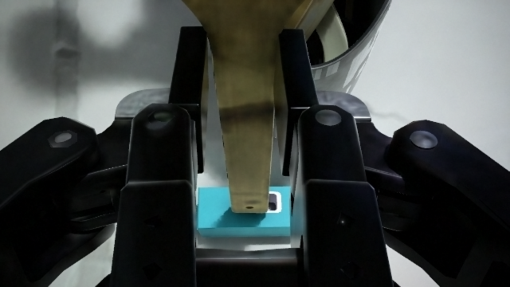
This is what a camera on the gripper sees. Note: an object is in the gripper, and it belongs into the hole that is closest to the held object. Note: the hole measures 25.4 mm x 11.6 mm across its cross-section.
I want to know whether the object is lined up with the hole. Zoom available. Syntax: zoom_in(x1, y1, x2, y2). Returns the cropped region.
zoom_in(200, 160, 300, 260)
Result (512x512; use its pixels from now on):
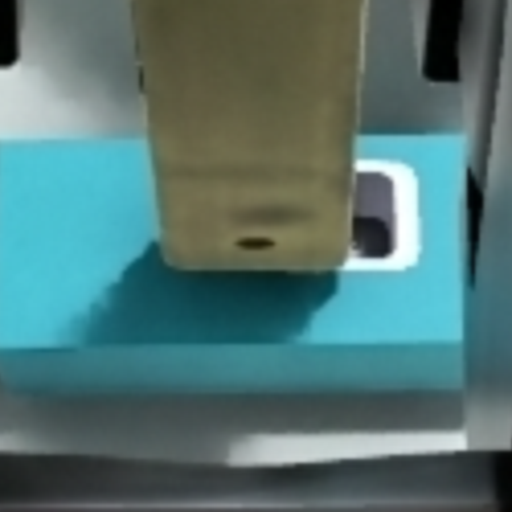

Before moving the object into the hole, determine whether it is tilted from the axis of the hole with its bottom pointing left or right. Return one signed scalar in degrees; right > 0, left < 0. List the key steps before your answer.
Bottom at [256, 241]
50 mm back along its center line: [253, 115]
If it were straight, that would be at [247, 122]
The difference has a component of 5.6 px right
At about 9.58 px/mm, that's 5.6 / 9.58 = 0.6 mm
Its top leans asin(0.6 / 50) = 1° that way, so its bottom points left
Answer: -1

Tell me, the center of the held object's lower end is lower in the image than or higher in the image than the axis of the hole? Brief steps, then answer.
Bottom at [256, 241], hole at [292, 214]
Gap along the axis ≈ 2.5 mm
Pushed straight in, it lands at [256, 246]
Its miss has a component of 32.2 px toward the bottom of the picture
Scale that way ≈ 7.91 px/mm
Offset = 32.2 / 7.91 = 4.1 mm
Answer: Lower

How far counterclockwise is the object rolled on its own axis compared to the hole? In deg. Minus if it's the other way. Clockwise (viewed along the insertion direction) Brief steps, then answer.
Across its bottom, its midline runs from [176, 240] to [335, 242]
Matched to the hole, that would run from [176, 242] to [335, 240]
So it's rolled about 1° clockwise
Answer: -1

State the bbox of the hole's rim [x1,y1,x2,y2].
[189, 169, 396, 261]
